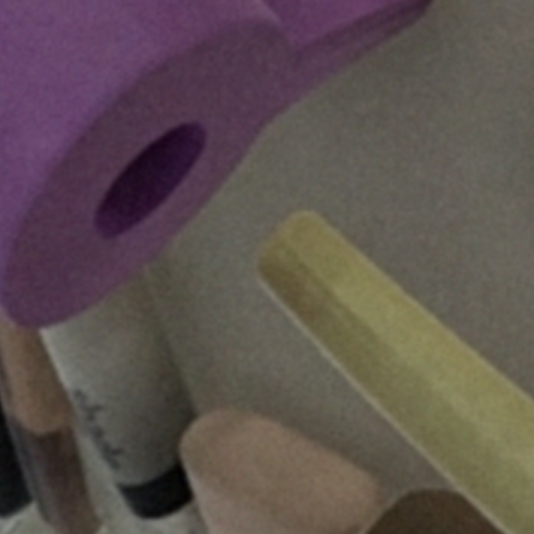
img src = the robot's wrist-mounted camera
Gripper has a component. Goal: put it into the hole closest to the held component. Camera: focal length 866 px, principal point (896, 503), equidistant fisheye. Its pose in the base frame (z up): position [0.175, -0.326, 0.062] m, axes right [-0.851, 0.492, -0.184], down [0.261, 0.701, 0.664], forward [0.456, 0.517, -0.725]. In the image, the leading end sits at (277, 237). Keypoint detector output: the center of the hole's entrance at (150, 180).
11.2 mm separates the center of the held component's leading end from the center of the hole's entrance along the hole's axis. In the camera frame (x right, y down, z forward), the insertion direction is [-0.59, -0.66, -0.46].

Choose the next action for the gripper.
Swing the component's rear end 3.2° toward the bottom of the picture, pivoting on its leading end. Move the component 4.8 mm toward the bottom of the picture and 3.2 mm to the near side. Then push it straight in.
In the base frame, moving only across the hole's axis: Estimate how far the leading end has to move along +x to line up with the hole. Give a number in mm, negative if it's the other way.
0.1
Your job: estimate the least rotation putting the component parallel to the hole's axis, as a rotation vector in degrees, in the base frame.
[4, 0, 0]
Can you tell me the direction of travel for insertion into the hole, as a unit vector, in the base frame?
[0.13, -0.99, 0.00]
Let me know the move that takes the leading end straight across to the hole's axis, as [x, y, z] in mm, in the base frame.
[0.1, 0.0, 5.7]
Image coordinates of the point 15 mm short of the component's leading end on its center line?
(398, 353)
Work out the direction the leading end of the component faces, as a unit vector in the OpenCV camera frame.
[-0.61, -0.62, -0.50]
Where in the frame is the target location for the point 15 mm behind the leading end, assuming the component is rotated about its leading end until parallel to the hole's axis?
(392, 360)
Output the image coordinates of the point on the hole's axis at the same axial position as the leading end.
(230, 273)
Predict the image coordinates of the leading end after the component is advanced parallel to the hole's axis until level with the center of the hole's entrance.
(200, 148)
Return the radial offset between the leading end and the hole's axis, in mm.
5.7
